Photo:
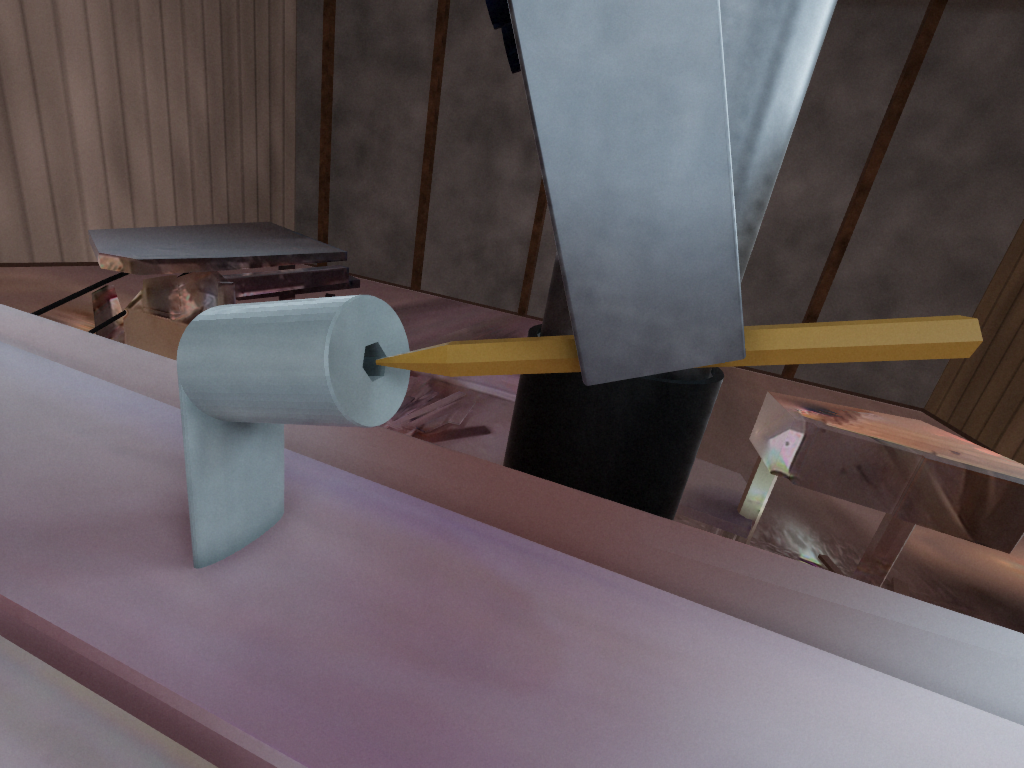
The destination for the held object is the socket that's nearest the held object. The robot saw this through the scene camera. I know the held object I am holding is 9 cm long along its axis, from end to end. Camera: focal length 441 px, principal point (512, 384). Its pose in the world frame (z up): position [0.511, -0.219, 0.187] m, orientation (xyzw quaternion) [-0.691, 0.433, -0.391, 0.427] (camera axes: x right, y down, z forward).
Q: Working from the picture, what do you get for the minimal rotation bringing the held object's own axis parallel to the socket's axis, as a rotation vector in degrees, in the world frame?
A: [0, -2, -9]
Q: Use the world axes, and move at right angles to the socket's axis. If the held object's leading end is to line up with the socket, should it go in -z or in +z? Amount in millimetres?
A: 0 mm
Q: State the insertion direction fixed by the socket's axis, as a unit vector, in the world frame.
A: [0.00, 0.96, -0.27]
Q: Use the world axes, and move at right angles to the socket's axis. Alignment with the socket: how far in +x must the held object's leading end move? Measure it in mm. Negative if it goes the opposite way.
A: 0
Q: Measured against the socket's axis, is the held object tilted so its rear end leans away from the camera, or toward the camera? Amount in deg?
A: Away, 9 degrees
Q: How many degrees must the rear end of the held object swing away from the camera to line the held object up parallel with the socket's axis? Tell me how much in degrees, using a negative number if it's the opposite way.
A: -9
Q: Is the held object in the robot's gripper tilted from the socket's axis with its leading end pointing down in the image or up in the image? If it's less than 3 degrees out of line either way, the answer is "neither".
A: neither
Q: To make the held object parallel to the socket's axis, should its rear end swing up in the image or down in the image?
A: Down
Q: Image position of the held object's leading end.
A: (376, 362)
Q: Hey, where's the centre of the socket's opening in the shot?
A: (375, 361)
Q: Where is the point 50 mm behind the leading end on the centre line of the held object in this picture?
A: (669, 349)
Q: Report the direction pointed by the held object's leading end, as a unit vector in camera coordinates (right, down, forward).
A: [-0.98, 0.03, 0.18]
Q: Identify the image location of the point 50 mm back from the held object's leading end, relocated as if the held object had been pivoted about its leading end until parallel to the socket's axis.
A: (674, 358)
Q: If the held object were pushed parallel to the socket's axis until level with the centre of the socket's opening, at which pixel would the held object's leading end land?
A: (374, 362)
